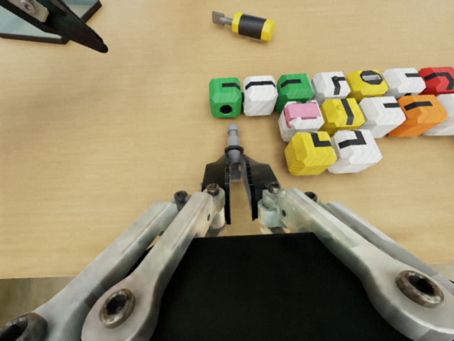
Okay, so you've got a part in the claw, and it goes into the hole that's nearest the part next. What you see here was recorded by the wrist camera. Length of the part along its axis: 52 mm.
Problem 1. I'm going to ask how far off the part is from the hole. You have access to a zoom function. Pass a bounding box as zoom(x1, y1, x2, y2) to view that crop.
zoom(190, 70, 290, 170)
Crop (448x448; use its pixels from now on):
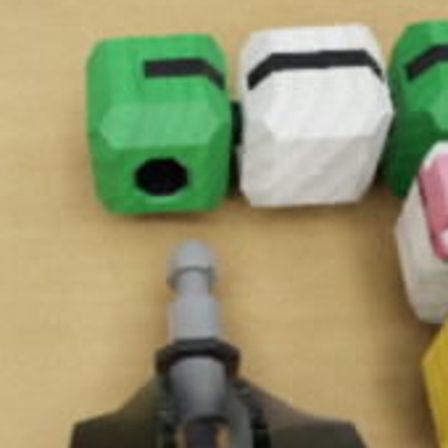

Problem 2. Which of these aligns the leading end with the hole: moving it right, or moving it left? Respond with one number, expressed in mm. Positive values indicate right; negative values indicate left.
-5

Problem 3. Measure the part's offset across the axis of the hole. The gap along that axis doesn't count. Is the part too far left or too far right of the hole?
right

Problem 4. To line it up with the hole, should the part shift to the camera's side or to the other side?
the camera's side

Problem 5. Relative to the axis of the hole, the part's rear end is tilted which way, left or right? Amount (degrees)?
Left, 0.5°

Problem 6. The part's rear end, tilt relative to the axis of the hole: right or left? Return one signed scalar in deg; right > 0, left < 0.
-0.5

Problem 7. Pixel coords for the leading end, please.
[190, 251]

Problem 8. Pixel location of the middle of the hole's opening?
[161, 179]

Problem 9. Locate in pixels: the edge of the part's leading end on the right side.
[211, 249]

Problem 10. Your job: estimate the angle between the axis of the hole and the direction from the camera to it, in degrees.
47.9°

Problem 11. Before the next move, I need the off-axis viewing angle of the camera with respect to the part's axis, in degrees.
52.3°

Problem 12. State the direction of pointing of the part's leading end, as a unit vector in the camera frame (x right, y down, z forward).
[-0.03, -0.93, 0.38]

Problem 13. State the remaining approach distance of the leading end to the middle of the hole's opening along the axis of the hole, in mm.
16 mm

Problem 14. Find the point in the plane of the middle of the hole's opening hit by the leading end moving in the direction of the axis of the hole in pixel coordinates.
[186, 187]

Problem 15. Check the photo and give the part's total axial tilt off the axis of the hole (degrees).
1.0°
